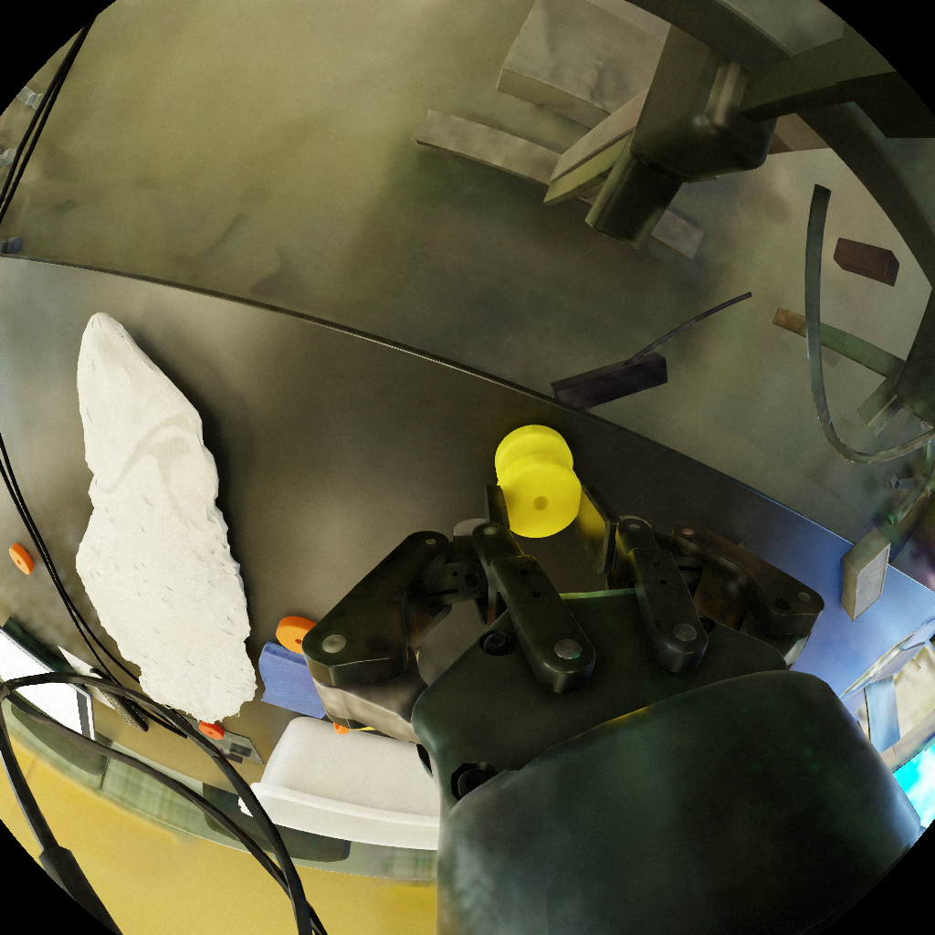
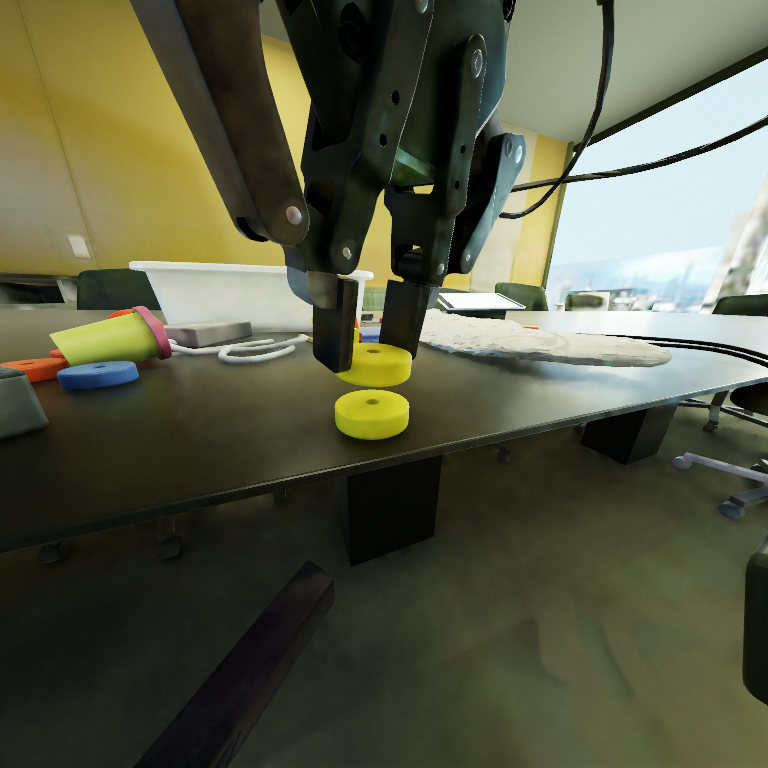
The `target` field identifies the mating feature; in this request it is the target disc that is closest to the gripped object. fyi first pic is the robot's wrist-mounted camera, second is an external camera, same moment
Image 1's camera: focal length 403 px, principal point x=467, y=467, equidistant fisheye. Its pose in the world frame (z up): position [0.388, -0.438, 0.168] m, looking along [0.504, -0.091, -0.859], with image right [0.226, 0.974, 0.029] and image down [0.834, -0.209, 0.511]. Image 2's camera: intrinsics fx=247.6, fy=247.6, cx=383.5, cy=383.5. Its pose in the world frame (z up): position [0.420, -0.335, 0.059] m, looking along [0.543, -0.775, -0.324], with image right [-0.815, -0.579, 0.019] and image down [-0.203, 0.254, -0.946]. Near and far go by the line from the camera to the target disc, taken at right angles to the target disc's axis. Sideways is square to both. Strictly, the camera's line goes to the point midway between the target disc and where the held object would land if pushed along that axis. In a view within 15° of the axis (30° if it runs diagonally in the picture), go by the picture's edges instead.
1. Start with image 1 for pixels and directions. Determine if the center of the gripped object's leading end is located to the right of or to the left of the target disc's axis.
left
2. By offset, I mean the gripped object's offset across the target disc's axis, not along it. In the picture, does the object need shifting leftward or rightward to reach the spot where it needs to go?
It needs shifting rightward.
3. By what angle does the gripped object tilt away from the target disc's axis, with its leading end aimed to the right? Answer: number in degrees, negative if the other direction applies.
-2
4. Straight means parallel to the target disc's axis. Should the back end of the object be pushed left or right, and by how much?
Left, 2°
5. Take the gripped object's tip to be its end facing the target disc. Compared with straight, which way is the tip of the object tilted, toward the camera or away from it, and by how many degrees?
Away from the camera, 4°
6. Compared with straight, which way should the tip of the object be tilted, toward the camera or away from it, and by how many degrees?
Toward the camera, 4°
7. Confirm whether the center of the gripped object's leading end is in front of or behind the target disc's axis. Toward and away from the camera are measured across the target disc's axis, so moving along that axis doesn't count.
behind
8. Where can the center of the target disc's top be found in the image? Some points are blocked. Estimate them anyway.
x=535, y=469
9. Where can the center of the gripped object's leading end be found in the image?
x=536, y=490
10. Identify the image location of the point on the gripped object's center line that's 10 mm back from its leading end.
x=540, y=502
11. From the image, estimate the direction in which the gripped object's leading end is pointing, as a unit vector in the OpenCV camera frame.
[-0.03, -0.44, 0.90]
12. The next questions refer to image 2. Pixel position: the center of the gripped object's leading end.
x=372, y=373
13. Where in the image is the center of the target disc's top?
x=372, y=401
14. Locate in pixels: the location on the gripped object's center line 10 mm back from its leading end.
x=373, y=353
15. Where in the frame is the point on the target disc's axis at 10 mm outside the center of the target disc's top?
x=372, y=382
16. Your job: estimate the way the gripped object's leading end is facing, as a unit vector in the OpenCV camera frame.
[-0.07, 0.92, 0.38]
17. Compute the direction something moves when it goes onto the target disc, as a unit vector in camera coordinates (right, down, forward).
[-0.02, 0.95, 0.32]
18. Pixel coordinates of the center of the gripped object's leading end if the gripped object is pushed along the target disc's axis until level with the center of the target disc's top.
x=372, y=399
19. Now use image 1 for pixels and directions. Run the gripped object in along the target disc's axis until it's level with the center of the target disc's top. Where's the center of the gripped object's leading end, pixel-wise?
x=531, y=473
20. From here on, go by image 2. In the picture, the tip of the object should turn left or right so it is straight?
right
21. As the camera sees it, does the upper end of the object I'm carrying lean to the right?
Yes
